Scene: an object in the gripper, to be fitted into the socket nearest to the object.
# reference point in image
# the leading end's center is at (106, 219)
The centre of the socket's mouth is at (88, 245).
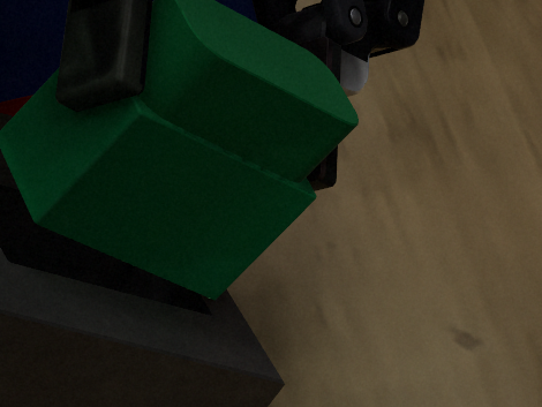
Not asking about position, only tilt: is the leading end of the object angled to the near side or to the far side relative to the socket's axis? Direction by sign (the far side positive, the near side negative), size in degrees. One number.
-2

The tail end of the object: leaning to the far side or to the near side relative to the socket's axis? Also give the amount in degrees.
Far side, 2°

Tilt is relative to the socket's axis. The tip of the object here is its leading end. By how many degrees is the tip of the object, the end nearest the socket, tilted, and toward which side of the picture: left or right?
7° to the left

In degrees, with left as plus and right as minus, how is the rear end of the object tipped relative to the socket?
-7°

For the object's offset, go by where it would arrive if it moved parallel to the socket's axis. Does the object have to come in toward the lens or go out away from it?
out
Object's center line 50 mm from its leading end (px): (243, 78)
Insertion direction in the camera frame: [-0.57, 0.74, 0.35]
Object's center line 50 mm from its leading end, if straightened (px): (221, 62)
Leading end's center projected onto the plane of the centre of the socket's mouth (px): (85, 248)
